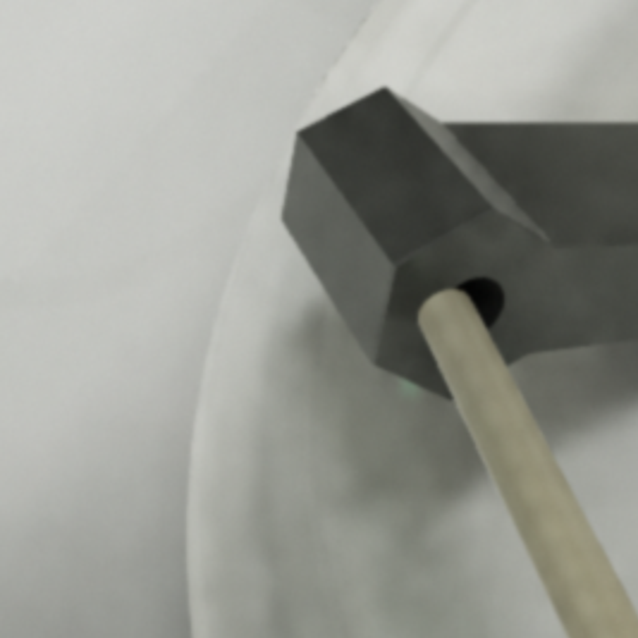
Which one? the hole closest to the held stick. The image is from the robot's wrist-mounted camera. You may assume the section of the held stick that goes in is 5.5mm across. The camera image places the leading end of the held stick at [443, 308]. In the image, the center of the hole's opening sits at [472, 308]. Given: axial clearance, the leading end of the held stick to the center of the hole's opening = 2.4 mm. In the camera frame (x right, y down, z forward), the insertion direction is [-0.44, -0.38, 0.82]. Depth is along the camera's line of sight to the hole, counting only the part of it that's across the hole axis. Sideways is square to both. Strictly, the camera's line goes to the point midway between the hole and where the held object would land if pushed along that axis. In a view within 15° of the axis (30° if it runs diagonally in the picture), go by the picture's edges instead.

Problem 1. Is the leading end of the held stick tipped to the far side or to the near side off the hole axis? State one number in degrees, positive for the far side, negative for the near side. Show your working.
If it were straight, the held stick would be seen about 44° from end-on
It's seen about 45° from end-on
Its rear end leans 45 - 44 = 1° to the far side, so its leading end points to the near side
So: -1

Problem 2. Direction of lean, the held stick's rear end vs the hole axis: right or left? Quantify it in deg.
left, 7°

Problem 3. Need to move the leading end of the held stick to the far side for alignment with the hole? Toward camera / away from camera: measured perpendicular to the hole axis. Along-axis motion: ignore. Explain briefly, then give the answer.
Leading end at [443, 308], hole at [472, 308]
Gap along the axis ≈ 2.4 mm
Pushed straight in, it lands at [433, 295]
Its miss has a component of 34.7 px to the near side
Scale that way ≈ 7.3 px/mm
Offset = 34.7 / 7.3 = 4.8 mm
So: yes

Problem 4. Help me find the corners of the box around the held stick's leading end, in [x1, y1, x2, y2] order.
[416, 286, 469, 331]

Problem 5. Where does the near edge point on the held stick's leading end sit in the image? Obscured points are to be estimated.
[430, 292]

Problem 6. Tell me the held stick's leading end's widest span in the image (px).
57 px

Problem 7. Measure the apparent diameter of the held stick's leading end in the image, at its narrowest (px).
40 px

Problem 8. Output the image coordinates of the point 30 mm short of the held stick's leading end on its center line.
[565, 554]

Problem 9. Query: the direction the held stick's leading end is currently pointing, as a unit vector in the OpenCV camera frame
[-0.34, -0.46, 0.82]

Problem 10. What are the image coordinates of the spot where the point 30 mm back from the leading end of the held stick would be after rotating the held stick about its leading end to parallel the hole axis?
[602, 522]
